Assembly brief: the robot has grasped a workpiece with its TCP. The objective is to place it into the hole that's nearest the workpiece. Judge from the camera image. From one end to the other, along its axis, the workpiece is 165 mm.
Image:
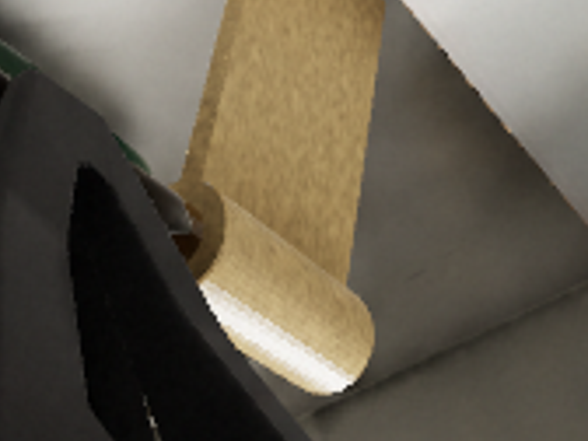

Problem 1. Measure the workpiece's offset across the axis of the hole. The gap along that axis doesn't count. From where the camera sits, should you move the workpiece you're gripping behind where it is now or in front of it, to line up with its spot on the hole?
Behind
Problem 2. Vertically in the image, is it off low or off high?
High
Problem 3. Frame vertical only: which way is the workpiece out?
Toward the top
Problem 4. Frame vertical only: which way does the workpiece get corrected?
Toward the bottom
